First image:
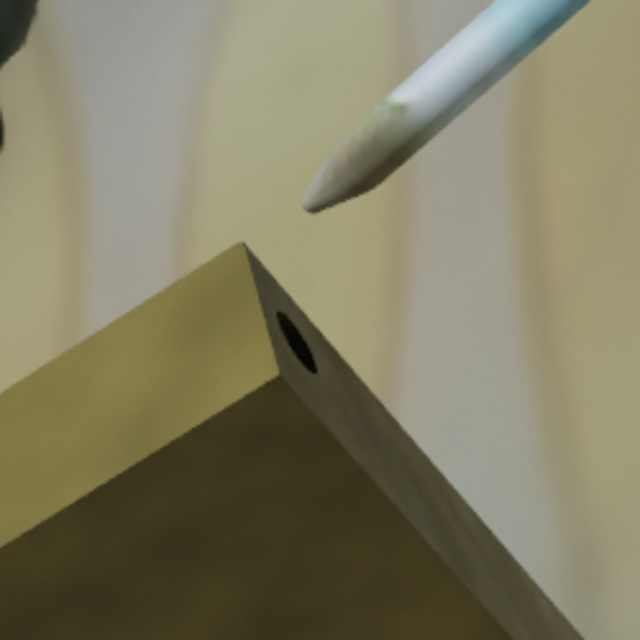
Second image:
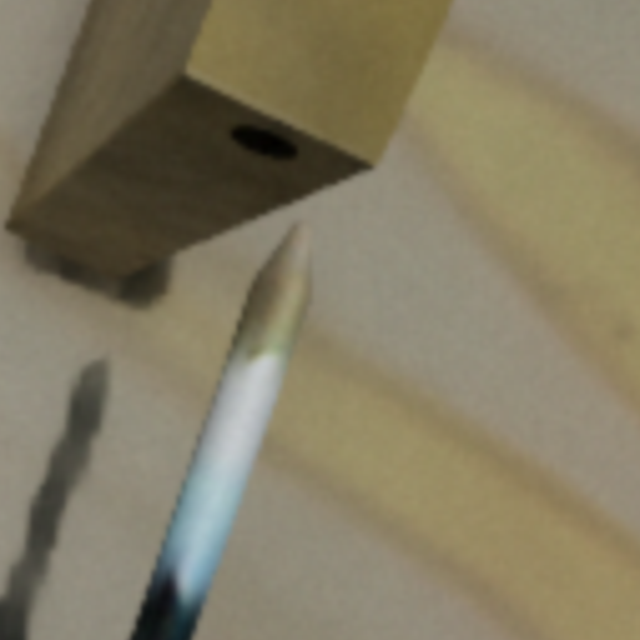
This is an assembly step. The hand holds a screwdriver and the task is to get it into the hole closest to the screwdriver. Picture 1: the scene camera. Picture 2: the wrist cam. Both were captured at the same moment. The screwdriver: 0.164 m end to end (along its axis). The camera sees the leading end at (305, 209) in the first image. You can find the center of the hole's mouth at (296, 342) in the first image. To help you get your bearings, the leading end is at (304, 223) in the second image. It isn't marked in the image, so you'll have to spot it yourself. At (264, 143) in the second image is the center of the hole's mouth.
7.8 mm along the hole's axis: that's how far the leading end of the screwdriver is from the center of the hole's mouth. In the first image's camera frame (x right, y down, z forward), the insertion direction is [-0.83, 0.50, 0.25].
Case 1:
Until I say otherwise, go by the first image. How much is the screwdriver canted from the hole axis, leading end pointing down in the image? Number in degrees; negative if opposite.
10
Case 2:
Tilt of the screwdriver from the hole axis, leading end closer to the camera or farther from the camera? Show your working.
If it were straight, the screwdriver would be seen about 79° from end-on
It's seen about 77° from end-on
Its rear end leans 79 - 77 = 2° closer to the camera, so its leading end points farther from the camera
=> farther
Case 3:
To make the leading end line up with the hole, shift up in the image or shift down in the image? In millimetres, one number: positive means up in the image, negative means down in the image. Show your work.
Leading end at (305, 209), hole at (296, 342)
Gap along the axis ≈ 7.8 mm
Pushed straight in, it lands at (234, 254)
Its miss has a component of 107.9 px up in the image
Scale that way ≈ 10.98 px/mm
Offset = 107.9 / 10.98 = 9.8 mm
=> -9.8
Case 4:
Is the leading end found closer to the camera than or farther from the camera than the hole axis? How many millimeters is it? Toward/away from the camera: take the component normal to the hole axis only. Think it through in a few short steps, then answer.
The first image: leading end at (305, 209), hole at (296, 342)
The second image: leading end at (304, 223), hole at (264, 143)
Let g be the gap along the axis, d the offset away from the first image's camera, and s the offset downward in the first image
s ≈ -9.8 mm
In the first image it looks 7.0 mm out along the axis: 0.98 g + 0.21 d = 7.0
In the second image it looks 6.3 mm across the axis (right is positive): 0.62 d - 0.79 s = 6.3
Solving: g = 7.6 mm, d = -2.3 mm
=> closer, 2.3 mm
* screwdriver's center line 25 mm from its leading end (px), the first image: (510, 23)
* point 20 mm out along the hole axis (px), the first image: (480, 228)
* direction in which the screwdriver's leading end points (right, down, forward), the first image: [-0.72, 0.63, 0.30]
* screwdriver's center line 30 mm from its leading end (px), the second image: (202, 540)
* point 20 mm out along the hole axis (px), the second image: (177, 346)
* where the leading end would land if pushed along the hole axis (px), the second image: (343, 136)
